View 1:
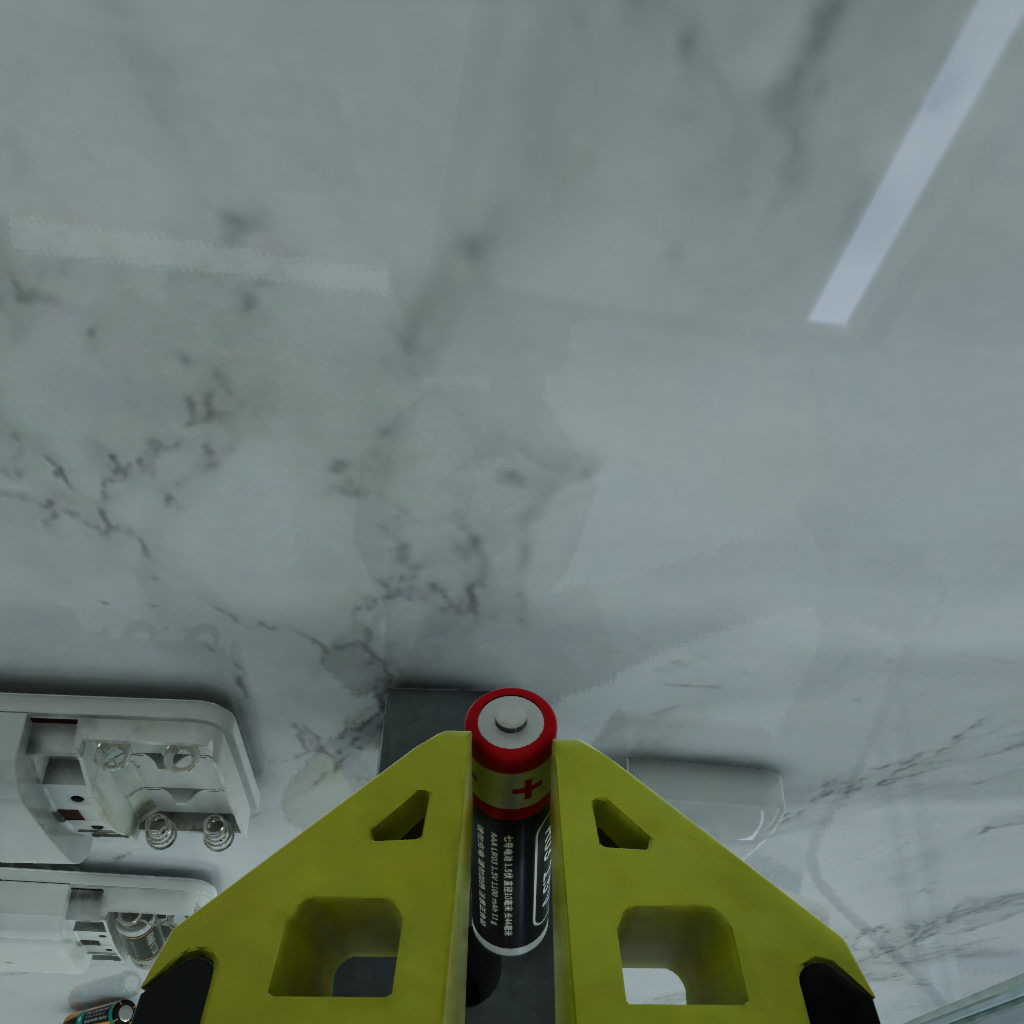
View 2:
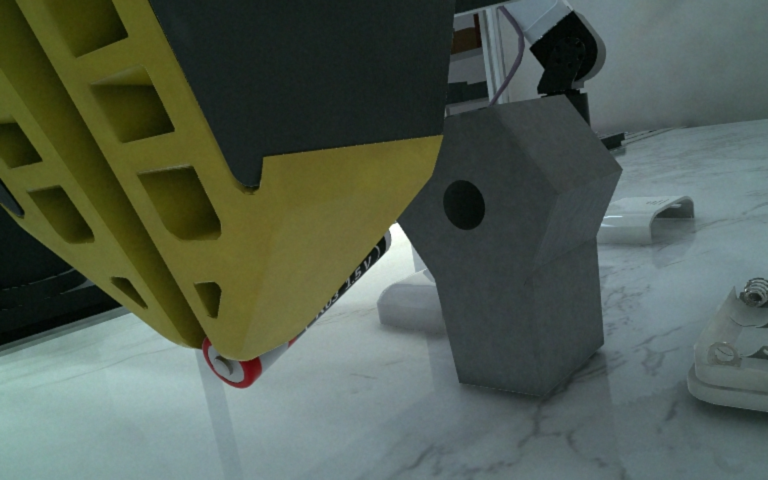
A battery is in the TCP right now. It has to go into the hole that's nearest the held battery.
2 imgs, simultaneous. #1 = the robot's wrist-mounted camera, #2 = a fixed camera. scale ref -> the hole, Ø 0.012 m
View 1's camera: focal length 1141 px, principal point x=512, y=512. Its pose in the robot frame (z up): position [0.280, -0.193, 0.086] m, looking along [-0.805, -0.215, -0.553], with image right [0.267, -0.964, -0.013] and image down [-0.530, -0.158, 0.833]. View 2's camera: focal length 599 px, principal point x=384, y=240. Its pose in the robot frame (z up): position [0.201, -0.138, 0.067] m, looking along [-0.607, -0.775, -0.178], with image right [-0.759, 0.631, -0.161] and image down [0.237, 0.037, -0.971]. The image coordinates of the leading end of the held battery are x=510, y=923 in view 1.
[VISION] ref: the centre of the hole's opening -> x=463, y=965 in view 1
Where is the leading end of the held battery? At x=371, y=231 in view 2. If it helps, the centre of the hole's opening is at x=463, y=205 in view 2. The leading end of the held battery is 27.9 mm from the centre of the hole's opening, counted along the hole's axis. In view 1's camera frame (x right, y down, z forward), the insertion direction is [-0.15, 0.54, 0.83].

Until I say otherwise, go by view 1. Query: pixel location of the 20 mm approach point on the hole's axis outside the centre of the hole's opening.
x=479, y=934

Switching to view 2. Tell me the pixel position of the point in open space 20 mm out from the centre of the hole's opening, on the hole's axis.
x=408, y=224

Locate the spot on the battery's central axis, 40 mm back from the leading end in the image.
x=240, y=350

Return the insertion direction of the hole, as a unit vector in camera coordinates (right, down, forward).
[0.68, -0.24, 0.70]

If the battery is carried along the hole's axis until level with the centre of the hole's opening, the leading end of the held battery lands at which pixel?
x=452, y=204

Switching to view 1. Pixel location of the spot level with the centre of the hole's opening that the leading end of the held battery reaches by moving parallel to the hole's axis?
x=483, y=967

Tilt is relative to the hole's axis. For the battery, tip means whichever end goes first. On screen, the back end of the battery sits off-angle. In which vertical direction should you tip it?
Down

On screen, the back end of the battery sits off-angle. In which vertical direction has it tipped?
Up

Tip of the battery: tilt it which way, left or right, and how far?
8.1° to the left

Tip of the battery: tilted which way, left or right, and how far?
8.1° to the right
